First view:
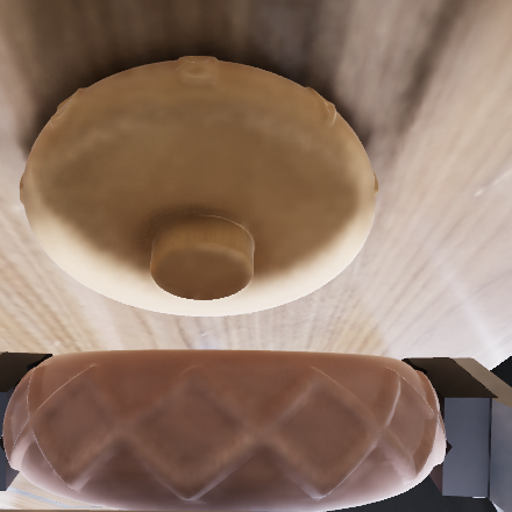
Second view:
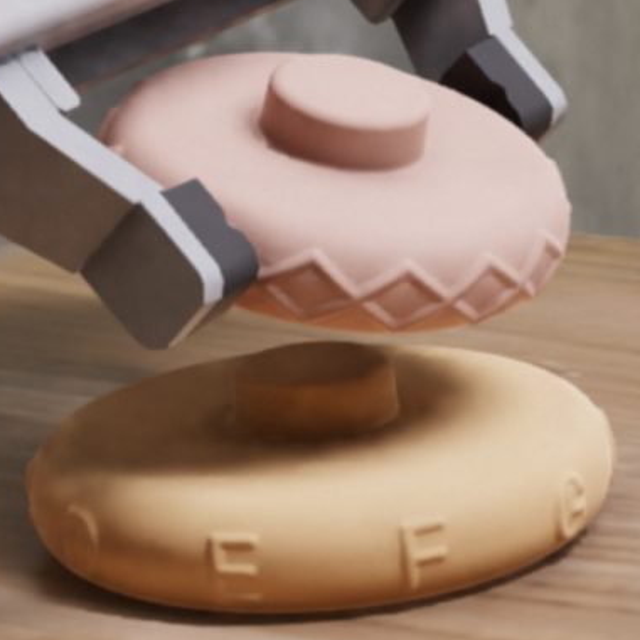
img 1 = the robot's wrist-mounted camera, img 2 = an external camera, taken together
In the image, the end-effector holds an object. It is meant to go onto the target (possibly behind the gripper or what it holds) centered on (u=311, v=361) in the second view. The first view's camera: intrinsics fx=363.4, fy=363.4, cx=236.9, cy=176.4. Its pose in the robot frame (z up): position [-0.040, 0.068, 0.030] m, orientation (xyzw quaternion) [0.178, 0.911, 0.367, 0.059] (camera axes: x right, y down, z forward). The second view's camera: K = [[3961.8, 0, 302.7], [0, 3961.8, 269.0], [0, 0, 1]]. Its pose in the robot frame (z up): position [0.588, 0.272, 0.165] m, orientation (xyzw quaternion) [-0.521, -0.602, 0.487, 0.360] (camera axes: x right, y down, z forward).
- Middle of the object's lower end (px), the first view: (227,359)
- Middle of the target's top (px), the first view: (201,277)
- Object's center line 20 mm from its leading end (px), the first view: (225,481)
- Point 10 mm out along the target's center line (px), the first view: (199,316)
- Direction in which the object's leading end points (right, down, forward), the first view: [0.01, -0.88, 0.48]
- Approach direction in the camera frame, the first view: [-0.02, -0.69, 0.72]
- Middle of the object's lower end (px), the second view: (323,234)
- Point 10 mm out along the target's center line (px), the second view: (306,301)
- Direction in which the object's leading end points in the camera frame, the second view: [-0.17, 0.88, 0.44]
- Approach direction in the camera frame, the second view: [0.07, 0.96, 0.27]
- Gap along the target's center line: 19.5 mm
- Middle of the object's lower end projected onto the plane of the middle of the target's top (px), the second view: (332,350)
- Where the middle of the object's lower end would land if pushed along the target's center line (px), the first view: (227,276)

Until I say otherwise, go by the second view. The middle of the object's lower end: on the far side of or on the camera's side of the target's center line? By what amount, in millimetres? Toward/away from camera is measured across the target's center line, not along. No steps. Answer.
Far side, 5.4 mm

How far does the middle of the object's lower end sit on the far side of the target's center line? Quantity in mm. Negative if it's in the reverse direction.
5.4

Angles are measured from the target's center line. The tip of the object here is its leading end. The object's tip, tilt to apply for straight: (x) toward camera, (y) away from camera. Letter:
x

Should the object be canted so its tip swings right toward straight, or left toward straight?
Right

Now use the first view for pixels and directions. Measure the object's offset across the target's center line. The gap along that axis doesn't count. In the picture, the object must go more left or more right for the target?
More left

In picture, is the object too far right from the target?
Yes
